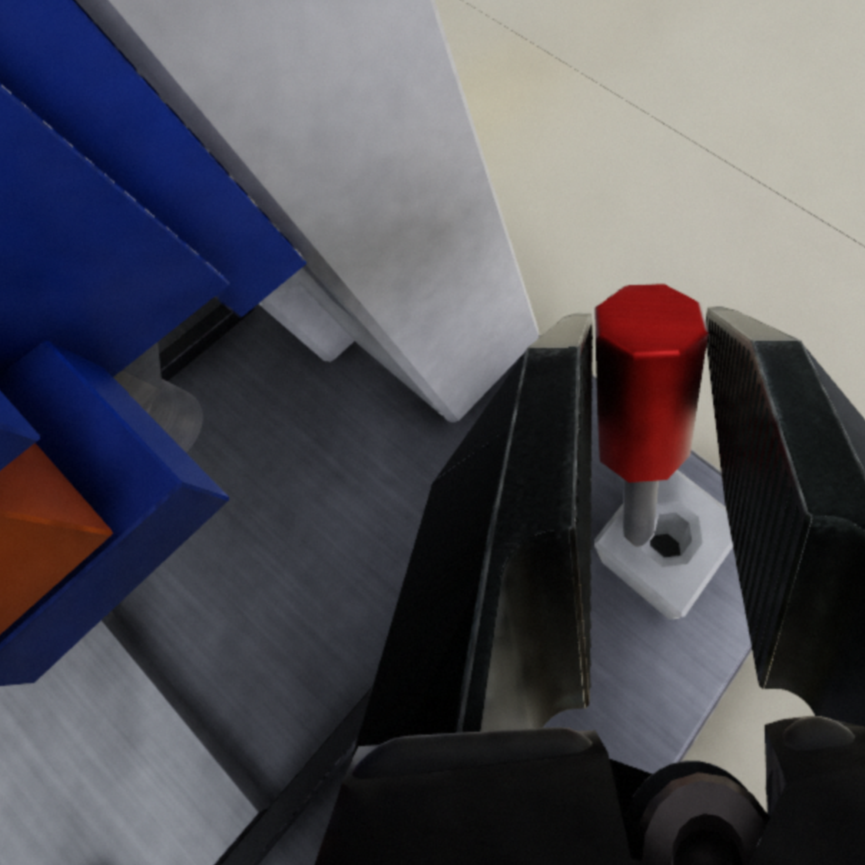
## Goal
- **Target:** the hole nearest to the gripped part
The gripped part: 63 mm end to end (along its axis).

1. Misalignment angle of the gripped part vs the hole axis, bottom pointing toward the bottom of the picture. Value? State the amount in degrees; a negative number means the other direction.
21

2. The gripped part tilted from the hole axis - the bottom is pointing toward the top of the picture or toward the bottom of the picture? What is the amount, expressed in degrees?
down, 21°

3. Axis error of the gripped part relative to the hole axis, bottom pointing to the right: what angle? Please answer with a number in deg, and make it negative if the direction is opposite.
-1

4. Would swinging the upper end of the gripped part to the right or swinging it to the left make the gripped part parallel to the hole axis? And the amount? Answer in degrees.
left, 1°

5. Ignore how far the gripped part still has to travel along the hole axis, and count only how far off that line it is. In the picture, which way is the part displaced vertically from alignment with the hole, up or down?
Down

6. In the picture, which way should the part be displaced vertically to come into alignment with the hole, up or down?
Up

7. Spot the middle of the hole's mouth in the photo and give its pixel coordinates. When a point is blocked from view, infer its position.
(670, 533)

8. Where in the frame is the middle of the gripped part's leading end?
(637, 541)

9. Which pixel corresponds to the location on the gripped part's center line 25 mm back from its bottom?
(641, 473)

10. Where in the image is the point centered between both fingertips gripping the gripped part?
(642, 333)

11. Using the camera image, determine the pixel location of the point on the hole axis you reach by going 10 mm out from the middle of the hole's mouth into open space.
(673, 526)

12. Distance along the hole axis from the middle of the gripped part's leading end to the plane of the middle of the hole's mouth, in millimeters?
Can't tell exactly from nearly end-on: about 0 to 12 mm. A side view would help.

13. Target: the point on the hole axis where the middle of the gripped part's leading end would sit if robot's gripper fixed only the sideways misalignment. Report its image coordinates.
(671, 531)

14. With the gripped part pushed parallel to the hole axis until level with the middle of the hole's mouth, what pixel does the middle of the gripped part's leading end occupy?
(637, 543)
